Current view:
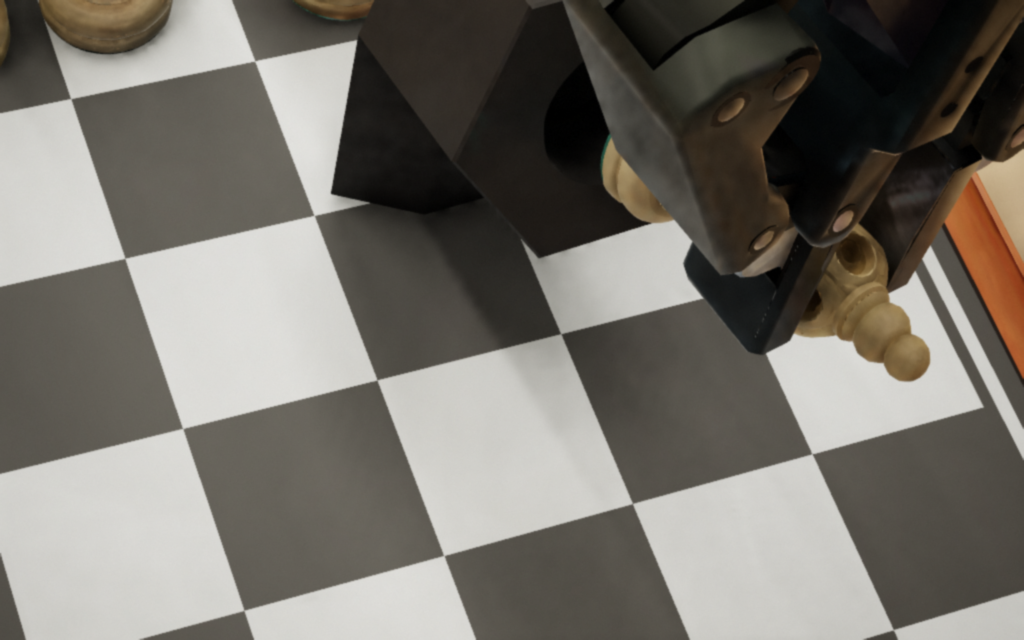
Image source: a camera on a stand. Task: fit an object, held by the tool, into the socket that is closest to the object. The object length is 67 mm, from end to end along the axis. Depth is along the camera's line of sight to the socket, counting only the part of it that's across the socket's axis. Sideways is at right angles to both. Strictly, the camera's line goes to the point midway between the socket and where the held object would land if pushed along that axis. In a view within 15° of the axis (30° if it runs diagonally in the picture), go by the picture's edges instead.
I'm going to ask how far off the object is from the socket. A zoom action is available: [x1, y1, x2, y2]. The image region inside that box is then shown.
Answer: [490, 0, 1010, 520]
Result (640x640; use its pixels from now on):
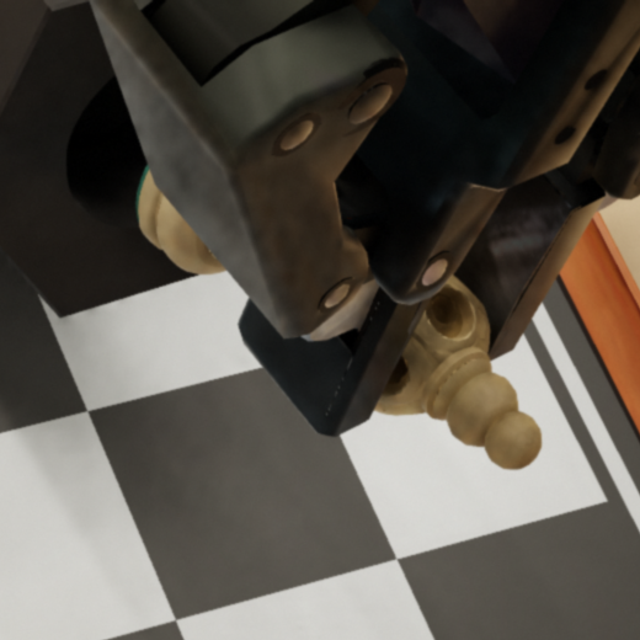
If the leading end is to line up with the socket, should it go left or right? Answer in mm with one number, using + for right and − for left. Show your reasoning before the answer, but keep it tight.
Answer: Leading end at (207, 161), socket at (155, 141)
Gap along the axis ≈ 9.2 mm
Pushed straight in, it lands at (178, 127)
Its miss has a component of 26.3 px right
Scale that way ≈ 7.0 px/mm
Offset = 26.3 / 7.0 = 3.8 mm
Answer: -3.8
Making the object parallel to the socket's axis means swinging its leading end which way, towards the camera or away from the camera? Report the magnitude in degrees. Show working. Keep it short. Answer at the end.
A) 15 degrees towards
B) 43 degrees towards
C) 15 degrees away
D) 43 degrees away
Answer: Leading end at (207, 161)
50 mm back along its center line: (445, 377)
If it were straight, that would be at (381, 363)
The difference has a component of 63.6 px away from the camera
At about 4.99 px/mm, that's 63.6 / 4.99 = 12.7 mm
Its rear end leans asin(12.7 / 50) = 15° that way, so its leading end points towards the camera
Answer: C
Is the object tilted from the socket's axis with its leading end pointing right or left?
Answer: Left
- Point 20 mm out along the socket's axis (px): (219, 216)
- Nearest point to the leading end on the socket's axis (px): (184, 175)
